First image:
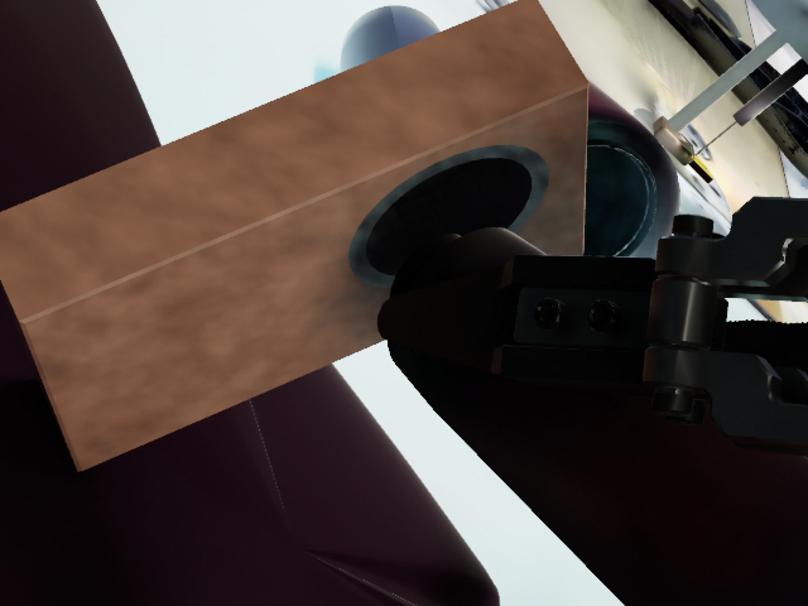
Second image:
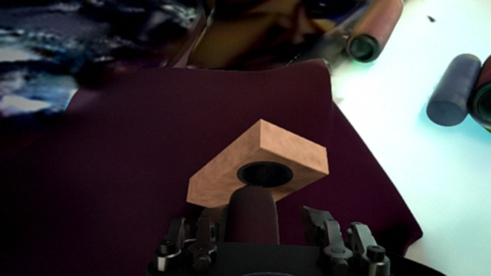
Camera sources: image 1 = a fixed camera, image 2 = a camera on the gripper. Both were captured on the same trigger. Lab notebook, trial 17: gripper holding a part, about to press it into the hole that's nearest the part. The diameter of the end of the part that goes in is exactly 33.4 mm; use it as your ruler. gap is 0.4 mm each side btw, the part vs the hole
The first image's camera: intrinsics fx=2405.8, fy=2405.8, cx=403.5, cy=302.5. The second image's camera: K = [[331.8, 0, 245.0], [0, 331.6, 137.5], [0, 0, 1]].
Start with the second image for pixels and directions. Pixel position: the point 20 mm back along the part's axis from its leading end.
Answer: (251, 214)
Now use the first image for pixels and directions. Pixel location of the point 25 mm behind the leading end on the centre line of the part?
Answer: (514, 352)
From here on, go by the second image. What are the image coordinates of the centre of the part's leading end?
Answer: (252, 192)
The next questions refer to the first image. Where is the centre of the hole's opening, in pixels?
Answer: (449, 218)
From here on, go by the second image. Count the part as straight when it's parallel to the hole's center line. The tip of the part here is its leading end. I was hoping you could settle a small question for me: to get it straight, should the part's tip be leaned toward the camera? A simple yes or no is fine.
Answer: Yes
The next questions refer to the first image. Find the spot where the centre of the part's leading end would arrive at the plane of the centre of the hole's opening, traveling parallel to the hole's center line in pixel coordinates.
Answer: (401, 228)
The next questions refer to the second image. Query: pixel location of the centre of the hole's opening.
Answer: (264, 175)
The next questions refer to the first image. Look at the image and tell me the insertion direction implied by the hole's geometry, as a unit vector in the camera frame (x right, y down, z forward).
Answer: [-0.42, -0.78, 0.46]
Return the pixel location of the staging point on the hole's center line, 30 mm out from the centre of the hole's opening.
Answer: (520, 345)
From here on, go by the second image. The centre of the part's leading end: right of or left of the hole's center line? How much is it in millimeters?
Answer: 8.6 mm left
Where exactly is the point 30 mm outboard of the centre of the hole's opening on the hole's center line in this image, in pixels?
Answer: (264, 214)
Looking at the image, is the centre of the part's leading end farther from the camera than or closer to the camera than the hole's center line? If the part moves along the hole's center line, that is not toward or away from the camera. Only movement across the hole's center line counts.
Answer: farther
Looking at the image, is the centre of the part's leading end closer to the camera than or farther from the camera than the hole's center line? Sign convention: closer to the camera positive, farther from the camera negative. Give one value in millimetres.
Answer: -5.7
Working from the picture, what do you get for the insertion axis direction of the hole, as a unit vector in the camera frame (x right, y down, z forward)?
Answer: [0.04, -0.83, 0.56]
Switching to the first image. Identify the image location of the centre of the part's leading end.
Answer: (426, 274)
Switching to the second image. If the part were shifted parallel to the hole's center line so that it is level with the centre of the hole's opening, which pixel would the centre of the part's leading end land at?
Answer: (253, 178)
